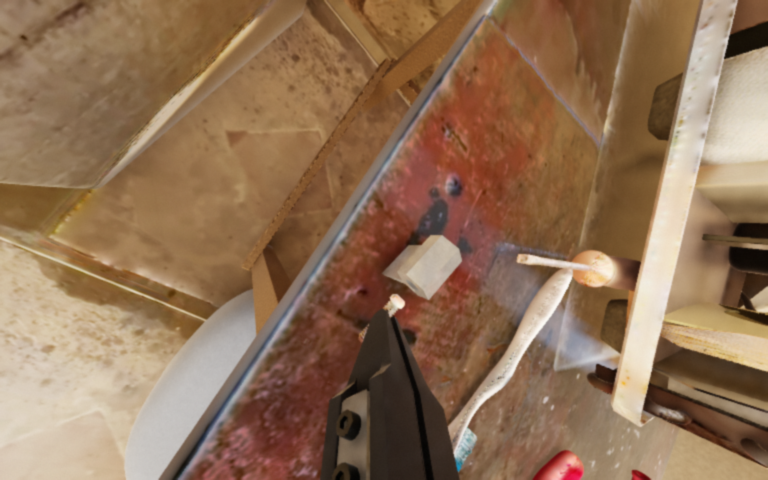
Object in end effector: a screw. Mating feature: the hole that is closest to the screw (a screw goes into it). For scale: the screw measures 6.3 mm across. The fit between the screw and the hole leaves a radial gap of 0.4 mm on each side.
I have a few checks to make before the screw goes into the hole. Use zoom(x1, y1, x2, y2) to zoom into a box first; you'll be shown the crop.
zoom(350, 260, 450, 360)
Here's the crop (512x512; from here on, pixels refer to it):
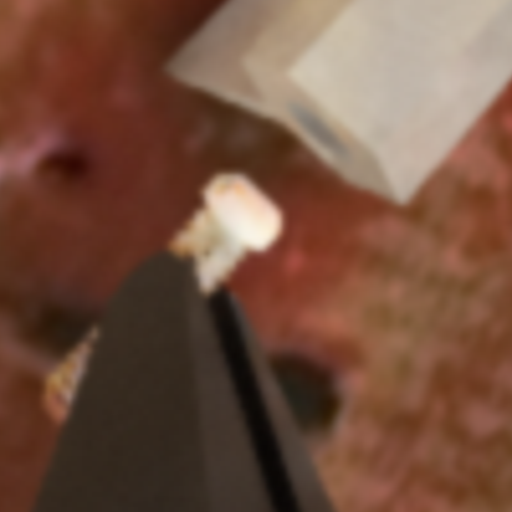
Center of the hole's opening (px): (319, 131)
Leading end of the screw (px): (259, 192)
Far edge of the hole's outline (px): (313, 137)
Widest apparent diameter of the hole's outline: 87 px
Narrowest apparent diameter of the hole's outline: 18 px
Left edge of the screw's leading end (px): (228, 164)
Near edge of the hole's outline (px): (325, 124)
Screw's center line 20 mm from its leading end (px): (89, 380)
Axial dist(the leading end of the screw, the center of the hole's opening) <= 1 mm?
No
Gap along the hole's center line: 7.4 mm
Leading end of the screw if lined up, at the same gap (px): (258, 198)
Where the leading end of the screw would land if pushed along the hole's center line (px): (320, 123)
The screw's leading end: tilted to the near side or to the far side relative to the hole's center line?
Near side
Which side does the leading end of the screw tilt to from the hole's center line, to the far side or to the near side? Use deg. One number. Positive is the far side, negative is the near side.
-16
